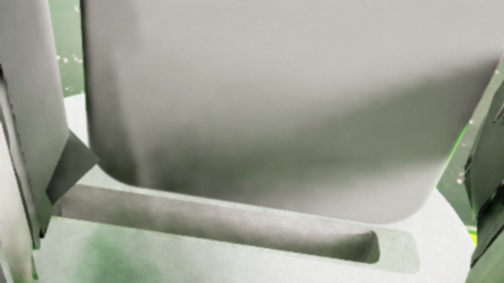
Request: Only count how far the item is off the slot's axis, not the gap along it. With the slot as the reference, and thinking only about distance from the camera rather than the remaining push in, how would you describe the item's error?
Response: Further from the camera than the target

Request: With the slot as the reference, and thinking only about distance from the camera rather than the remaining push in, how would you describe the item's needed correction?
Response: Closer to the camera

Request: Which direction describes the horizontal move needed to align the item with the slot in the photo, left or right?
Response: Left

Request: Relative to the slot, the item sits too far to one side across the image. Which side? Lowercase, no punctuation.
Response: right

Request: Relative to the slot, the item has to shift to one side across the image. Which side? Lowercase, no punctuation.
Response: left

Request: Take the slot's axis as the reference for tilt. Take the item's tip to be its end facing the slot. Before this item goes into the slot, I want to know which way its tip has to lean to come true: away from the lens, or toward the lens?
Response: Toward the lens
